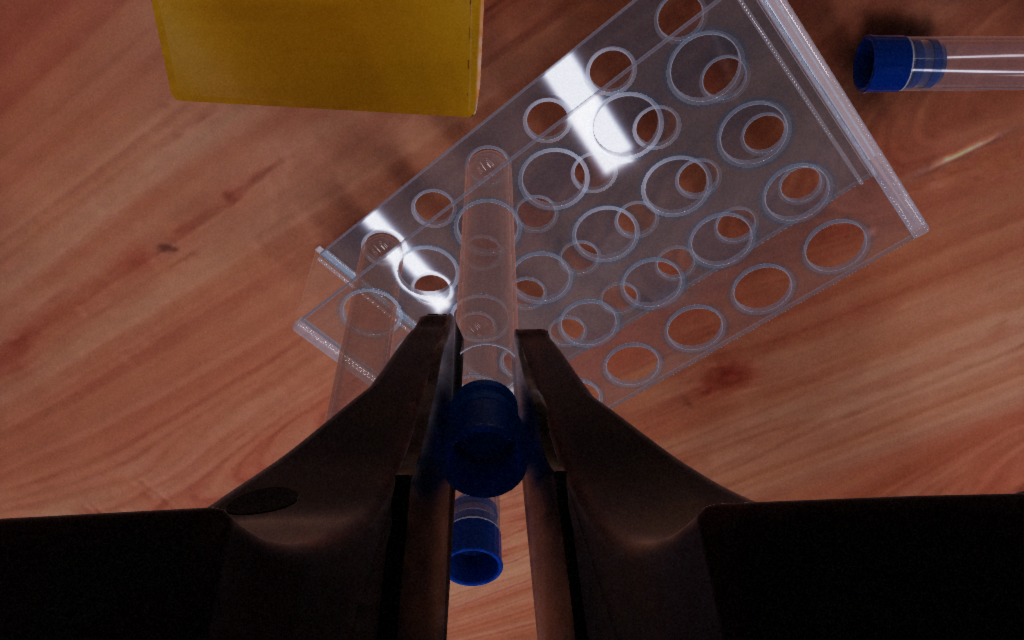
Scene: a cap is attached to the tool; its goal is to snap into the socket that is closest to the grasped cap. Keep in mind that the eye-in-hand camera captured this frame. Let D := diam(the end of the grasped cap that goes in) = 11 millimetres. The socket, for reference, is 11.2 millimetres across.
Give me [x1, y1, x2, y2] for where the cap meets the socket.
[330, 230, 610, 510]
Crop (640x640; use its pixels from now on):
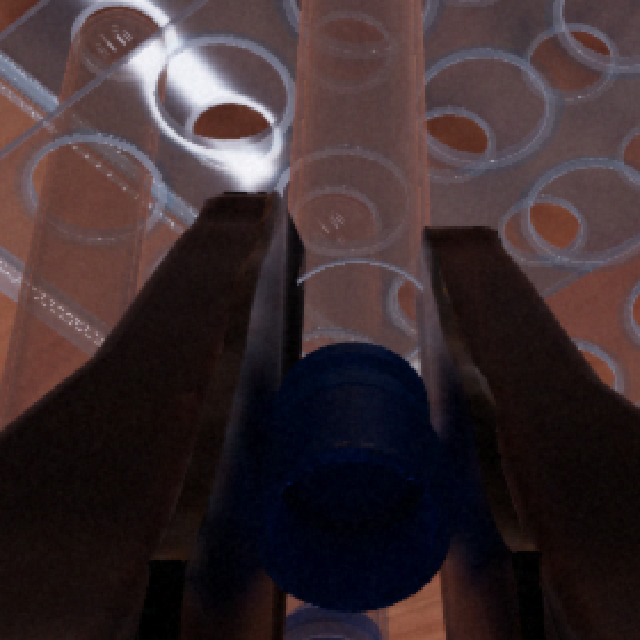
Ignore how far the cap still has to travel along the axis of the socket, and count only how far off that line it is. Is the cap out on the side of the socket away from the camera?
No
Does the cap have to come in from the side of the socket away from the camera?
No
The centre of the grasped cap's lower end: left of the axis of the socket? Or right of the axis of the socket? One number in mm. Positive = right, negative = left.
-0.2
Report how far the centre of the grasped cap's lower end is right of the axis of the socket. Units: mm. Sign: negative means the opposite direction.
-0.2
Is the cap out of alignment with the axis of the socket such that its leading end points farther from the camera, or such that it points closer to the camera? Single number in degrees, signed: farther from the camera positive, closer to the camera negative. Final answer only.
14
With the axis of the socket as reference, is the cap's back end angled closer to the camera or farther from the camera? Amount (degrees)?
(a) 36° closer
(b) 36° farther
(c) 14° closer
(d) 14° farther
c
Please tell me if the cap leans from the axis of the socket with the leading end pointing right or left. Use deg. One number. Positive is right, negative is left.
-1
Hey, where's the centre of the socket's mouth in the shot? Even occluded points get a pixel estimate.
x=357, y=317
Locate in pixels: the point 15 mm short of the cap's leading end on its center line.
x=352, y=518
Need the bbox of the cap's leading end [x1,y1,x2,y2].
[277, 331, 427, 460]
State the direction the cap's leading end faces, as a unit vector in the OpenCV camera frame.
[-0.03, -0.43, 0.90]
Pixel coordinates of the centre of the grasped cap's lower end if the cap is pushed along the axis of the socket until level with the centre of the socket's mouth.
x=355, y=288
